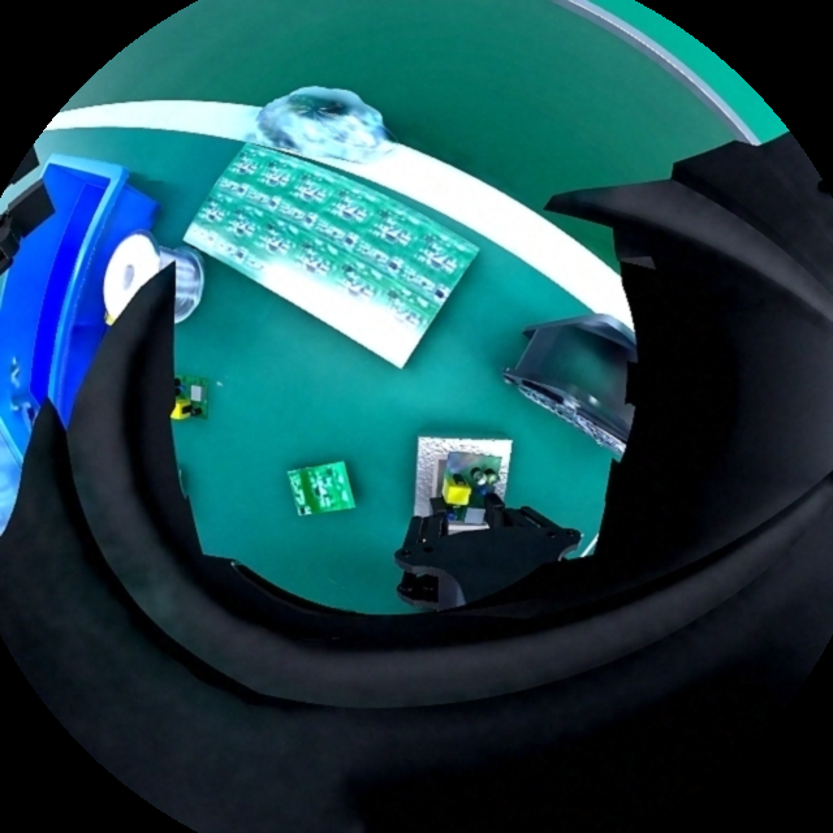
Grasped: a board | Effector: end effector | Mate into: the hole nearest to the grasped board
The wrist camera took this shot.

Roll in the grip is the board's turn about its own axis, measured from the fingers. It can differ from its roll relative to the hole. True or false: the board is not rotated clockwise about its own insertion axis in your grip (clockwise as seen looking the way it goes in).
False
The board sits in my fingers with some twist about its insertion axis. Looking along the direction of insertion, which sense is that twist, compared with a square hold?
Clockwise
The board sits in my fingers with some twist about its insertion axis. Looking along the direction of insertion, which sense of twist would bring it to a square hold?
Counterclockwise
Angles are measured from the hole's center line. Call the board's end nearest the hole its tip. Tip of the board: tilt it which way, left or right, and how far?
6° to the right
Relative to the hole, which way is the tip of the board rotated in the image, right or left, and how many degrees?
Left, 6 degrees
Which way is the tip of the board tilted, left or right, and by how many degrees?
Left, 6 degrees
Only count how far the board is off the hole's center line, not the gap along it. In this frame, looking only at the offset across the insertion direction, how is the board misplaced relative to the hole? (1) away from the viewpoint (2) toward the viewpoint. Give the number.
2
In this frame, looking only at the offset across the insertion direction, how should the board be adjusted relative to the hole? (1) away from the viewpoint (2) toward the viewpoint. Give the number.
1
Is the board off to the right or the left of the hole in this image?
The right
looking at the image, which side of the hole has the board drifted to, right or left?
right
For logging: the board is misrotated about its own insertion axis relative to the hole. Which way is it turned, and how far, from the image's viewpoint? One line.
clockwise 6 degrees
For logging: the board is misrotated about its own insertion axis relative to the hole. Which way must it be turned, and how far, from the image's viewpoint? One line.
counterclockwise 6 degrees
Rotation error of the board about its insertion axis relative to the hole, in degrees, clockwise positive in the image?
+6
